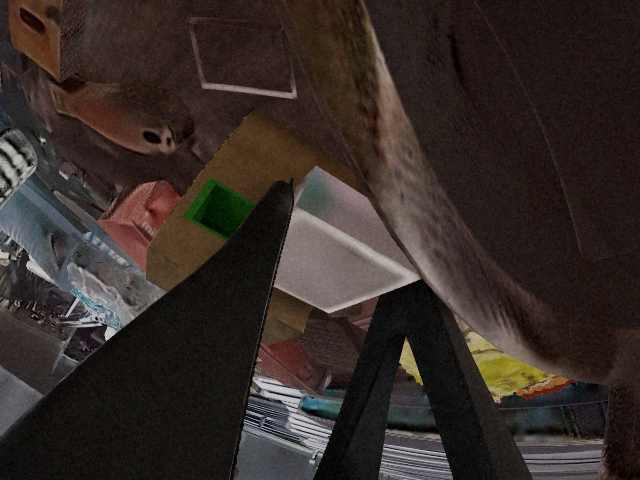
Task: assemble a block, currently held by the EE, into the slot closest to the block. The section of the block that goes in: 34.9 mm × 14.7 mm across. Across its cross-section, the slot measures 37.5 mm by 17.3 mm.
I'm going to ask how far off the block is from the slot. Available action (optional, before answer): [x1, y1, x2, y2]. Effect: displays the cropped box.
[110, 110, 450, 450]
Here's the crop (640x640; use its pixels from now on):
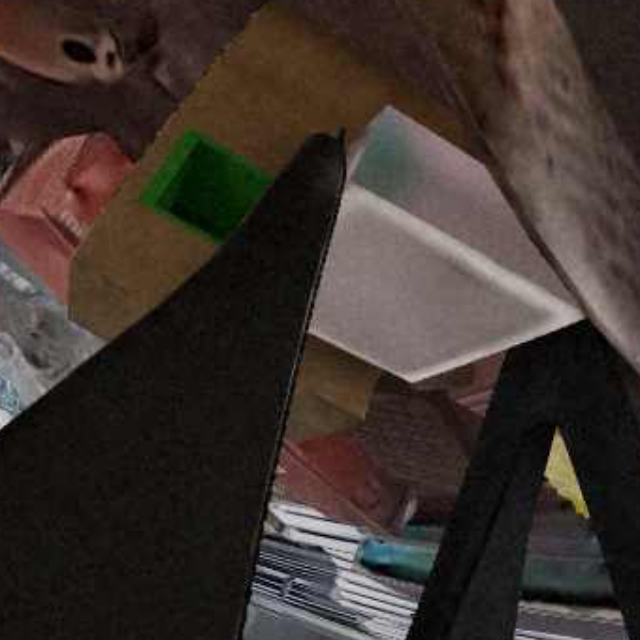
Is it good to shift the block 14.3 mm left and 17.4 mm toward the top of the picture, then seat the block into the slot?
Yes. It's already straight, so go ahead.
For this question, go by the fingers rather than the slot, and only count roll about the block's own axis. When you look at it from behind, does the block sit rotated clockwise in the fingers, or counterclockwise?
clockwise
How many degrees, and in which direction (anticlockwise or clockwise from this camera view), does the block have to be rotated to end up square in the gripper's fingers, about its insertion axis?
4°, anticlockwise
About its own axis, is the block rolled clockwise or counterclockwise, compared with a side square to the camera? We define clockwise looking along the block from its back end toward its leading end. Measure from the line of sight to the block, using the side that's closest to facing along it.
counterclockwise
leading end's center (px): x=340, y=312
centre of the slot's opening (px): x=262, y=221
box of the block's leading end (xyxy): [240, 236, 430, 380]
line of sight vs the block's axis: 30 deg
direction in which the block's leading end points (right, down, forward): [-0.49, 0.36, 0.79]
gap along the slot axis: 6.1 mm
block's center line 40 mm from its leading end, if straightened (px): x=470, y=215
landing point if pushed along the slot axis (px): x=327, y=321
